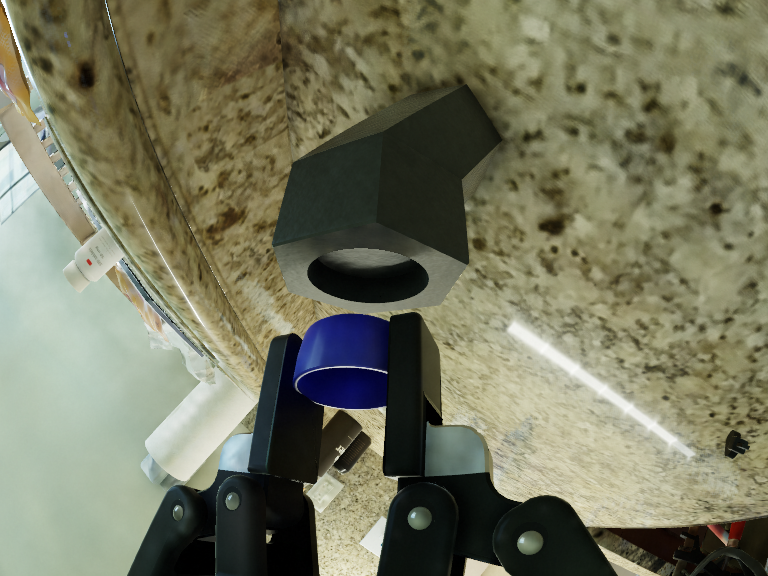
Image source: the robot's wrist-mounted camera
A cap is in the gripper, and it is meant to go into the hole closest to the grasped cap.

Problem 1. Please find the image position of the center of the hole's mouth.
[367, 280]
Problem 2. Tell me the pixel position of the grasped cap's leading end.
[355, 339]
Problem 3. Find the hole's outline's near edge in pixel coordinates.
[370, 248]
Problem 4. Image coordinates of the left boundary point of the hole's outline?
[306, 275]
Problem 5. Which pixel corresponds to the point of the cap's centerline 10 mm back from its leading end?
[353, 373]
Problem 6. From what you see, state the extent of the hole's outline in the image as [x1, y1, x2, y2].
[307, 248, 428, 303]
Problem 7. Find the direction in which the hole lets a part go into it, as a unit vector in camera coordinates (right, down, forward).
[0.05, -0.91, 0.41]
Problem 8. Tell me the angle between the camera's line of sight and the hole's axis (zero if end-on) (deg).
64°
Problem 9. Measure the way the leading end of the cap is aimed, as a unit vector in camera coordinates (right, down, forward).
[0.02, -0.79, 0.62]
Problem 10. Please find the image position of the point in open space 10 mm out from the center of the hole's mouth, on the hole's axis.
[365, 312]
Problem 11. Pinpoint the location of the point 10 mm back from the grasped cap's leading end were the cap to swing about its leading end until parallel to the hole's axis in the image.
[353, 375]
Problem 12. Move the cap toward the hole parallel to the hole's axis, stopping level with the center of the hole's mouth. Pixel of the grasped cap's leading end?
[360, 280]
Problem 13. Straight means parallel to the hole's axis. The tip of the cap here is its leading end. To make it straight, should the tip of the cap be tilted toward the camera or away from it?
The tip should be tilted 14° toward the camera.
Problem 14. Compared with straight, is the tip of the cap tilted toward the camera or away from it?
The tip is tilted 14° away from the camera.
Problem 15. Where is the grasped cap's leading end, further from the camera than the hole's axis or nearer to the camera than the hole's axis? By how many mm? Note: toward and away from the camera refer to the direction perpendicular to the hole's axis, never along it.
0 mm
